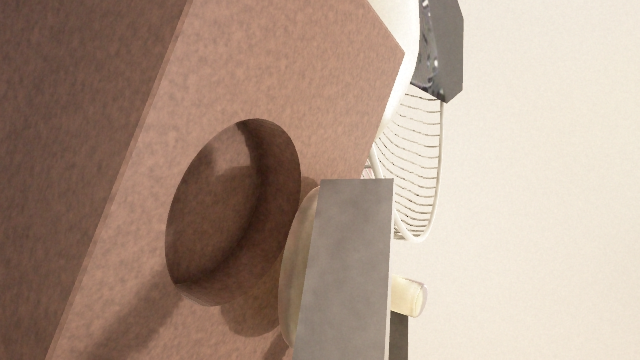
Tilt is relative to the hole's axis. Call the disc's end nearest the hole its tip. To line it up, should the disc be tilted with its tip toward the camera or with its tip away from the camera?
Tilt it 10.4° with its tip away from the camera.
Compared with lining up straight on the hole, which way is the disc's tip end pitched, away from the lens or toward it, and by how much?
Toward the lens, 10.4°
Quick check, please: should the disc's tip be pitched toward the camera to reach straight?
No
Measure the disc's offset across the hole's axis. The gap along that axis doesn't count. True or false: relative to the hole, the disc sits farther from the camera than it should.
True
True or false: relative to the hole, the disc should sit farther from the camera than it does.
False
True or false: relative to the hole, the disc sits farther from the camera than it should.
True
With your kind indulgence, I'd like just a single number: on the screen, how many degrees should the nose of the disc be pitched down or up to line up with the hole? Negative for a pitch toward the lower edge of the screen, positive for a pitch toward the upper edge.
+11.8°
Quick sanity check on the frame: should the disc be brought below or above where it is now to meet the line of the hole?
Above
